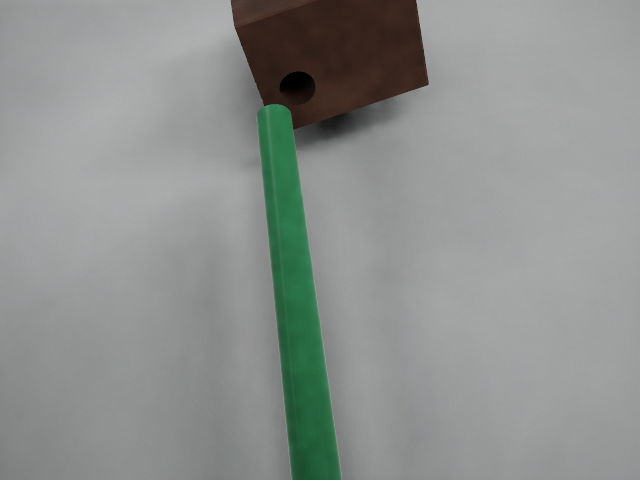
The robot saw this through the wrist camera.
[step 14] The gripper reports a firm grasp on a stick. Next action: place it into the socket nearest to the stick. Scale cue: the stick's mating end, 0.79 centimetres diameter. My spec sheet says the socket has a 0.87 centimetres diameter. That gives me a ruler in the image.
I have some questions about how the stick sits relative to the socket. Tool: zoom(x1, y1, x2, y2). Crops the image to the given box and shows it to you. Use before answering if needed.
zoom(160, 20, 370, 230)
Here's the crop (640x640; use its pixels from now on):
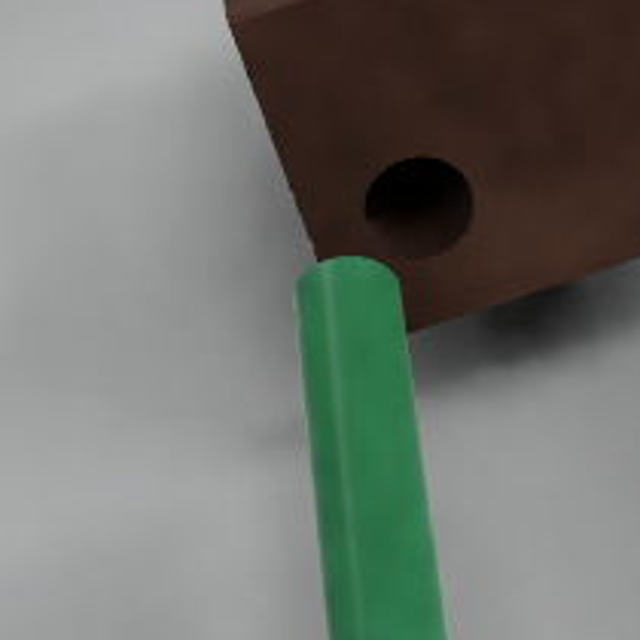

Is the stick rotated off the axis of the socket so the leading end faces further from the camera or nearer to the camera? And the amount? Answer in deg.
17.8° nearer

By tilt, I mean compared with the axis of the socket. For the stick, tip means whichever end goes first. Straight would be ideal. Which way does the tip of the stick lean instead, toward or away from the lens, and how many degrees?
Toward the lens, 17.8°

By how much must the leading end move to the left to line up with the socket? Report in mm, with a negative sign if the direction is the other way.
-7.0

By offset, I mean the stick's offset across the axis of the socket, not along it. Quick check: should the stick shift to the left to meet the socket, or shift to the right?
It should shift to the right.

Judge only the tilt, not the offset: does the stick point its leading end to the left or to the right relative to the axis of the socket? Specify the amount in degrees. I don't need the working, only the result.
4.8° right

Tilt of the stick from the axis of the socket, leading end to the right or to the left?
right
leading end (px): [346, 295]
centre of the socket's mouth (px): [419, 208]
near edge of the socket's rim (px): [406, 157]
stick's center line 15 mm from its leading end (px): [366, 456]
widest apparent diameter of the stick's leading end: 107 px
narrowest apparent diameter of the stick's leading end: 74 px
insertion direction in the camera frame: [-0.16, -0.64, 0.75]
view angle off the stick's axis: 46.4°
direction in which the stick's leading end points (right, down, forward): [-0.13, -0.85, 0.51]
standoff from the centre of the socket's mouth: 12.3 mm
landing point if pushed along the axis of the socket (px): [330, 220]
